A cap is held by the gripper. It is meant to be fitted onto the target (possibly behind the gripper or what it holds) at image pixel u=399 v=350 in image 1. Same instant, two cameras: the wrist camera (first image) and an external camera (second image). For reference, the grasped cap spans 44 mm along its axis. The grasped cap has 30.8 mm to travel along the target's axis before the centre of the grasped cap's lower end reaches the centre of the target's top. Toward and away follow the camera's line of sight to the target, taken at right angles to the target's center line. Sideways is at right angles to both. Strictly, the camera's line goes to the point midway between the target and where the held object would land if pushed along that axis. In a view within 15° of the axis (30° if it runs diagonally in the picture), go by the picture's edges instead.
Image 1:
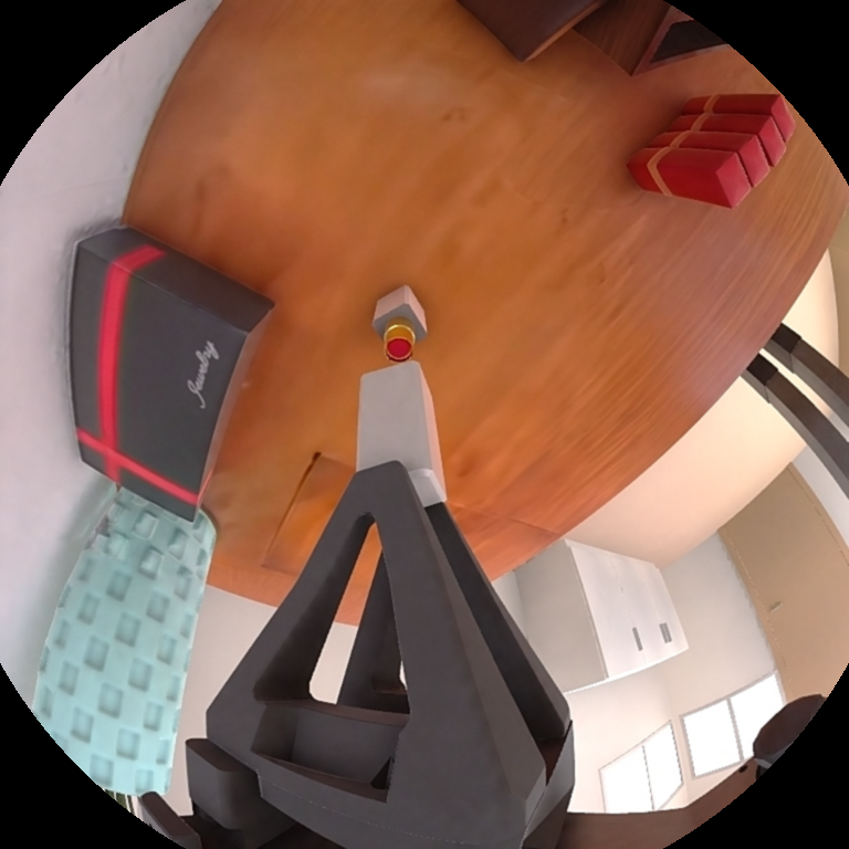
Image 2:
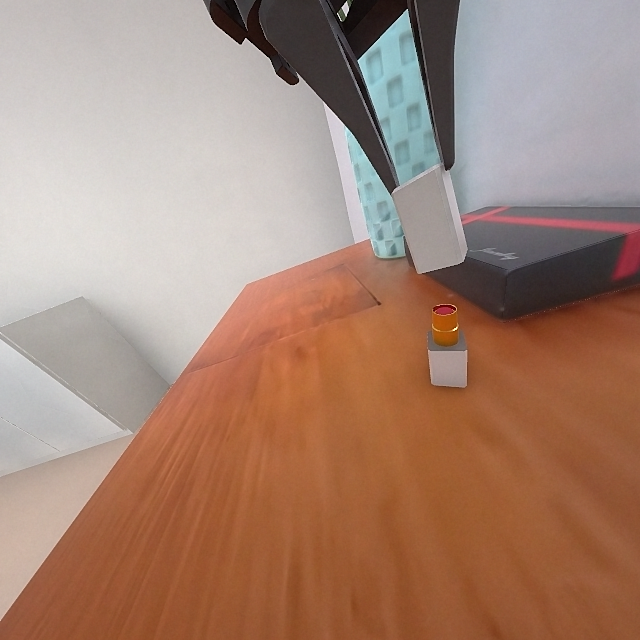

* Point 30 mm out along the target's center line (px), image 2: [441, 262]

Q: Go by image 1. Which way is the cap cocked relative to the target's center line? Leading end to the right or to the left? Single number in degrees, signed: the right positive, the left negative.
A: -3.1

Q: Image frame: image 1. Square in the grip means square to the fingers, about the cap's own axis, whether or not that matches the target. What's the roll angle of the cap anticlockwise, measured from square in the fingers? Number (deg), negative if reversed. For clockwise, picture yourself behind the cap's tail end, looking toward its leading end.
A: -12.9
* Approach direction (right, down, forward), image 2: [0.32, 0.82, 0.46]
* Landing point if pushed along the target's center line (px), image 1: [398, 350]
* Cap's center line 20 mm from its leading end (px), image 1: [399, 431]
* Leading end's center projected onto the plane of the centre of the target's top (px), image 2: [444, 309]
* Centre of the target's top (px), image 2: [444, 309]
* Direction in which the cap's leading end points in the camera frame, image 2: [0.46, 0.83, 0.33]
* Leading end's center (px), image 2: [442, 261]

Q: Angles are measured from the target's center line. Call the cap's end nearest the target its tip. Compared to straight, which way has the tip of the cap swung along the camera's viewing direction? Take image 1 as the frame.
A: Toward the camera

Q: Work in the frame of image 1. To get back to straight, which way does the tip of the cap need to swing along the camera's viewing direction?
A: Away from the camera
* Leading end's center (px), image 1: [397, 388]
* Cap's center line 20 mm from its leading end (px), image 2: [431, 225]
